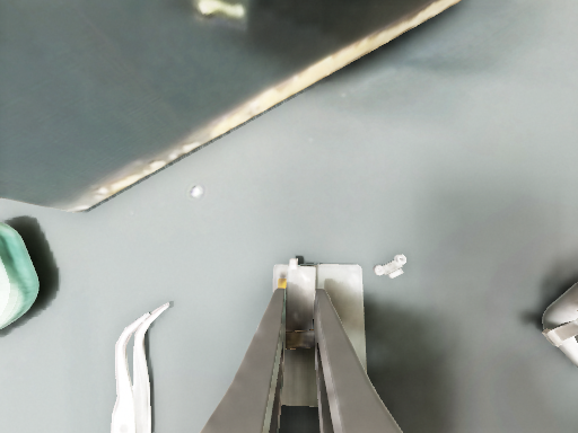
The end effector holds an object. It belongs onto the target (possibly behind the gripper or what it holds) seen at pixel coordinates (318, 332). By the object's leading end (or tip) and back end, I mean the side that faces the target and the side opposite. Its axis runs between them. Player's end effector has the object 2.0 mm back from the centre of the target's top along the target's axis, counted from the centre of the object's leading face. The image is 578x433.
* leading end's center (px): x=299, y=304
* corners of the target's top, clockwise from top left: x=272, y=263, x=362, y=264, x=369, y=410, x=270, y=405
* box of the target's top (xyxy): [270, 263, 369, 410]
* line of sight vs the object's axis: 13 deg
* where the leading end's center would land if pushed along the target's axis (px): x=299, y=302
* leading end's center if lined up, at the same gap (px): x=318, y=334

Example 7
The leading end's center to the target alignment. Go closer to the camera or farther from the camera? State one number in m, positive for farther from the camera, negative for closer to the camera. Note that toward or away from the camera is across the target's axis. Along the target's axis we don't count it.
+0.0110

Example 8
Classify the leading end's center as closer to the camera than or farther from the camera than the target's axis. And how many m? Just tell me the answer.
0.0110 m closer
